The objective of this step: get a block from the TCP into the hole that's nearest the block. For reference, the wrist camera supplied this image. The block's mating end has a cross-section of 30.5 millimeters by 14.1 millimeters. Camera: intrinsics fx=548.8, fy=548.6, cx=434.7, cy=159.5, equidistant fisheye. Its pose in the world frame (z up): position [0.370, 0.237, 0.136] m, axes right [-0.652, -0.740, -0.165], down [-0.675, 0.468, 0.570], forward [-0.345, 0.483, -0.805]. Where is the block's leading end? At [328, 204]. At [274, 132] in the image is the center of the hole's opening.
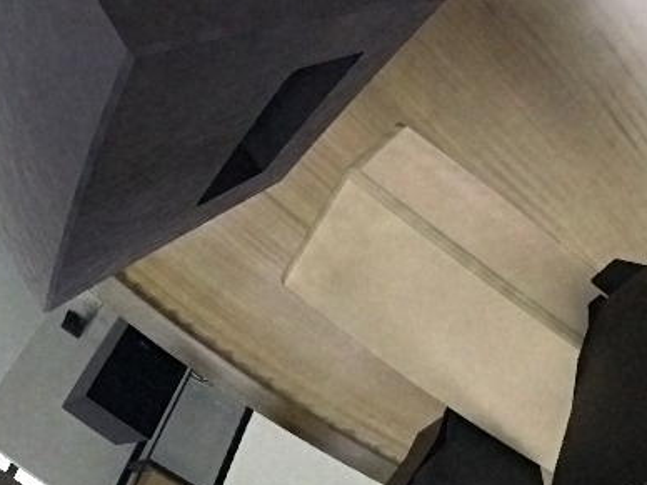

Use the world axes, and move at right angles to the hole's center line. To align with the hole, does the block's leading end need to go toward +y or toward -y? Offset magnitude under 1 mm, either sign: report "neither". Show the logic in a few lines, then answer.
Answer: Move to the right ≈ 0.3 mm, along [-0.14, -0.76, -0.64]
Move away from the viewer ≈ 2.7 mm, along [-0.36, 0.64, -0.68]
y: 0.3 × -0.76 + 2.7 × 0.64 = 1.5 mm
Final answer: +y
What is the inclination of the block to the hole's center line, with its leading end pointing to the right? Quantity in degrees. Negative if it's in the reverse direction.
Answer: -13
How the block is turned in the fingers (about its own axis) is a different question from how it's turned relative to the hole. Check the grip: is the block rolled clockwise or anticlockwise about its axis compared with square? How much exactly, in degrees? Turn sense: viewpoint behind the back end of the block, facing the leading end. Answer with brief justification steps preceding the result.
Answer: Across its leading end, its midline runs from [301, 232] to [353, 179]
Square in the fingers, that would run from [303, 229] to [351, 182]
So it's rolled about 6° anticlockwise
Final answer: anticlockwise, 6°
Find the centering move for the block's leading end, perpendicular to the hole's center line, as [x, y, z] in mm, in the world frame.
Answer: [-1.0, 1.5, -2.0]
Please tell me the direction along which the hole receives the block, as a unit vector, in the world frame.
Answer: [0.92, 0.13, -0.36]
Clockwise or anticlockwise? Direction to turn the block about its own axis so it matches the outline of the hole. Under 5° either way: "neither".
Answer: clockwise
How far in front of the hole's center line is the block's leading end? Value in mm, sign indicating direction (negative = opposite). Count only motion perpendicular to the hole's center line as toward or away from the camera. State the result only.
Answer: 2.7
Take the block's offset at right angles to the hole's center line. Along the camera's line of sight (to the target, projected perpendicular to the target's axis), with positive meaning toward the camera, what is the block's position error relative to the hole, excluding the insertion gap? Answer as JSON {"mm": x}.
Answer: {"mm": 2.7}
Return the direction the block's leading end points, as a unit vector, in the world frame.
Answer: [0.92, 0.31, -0.23]
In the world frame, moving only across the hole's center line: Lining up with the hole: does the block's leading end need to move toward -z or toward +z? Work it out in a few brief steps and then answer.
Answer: Move to the right ≈ 0.3 mm, along [-0.14, -0.76, -0.64]
Move away from the viewer ≈ 2.7 mm, along [-0.36, 0.64, -0.68]
z: 0.3 × -0.64 + 2.7 × -0.68 = -2.0 mm
Final answer: -z
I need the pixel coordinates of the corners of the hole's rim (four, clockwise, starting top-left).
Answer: [292, 71], [366, 49], [263, 172], [194, 208]
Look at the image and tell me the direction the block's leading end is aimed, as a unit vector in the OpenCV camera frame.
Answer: [-0.79, -0.61, 0.02]
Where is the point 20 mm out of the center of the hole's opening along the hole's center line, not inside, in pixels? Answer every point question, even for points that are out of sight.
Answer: [355, 234]
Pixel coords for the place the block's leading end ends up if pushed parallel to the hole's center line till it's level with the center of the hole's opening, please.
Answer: [269, 129]
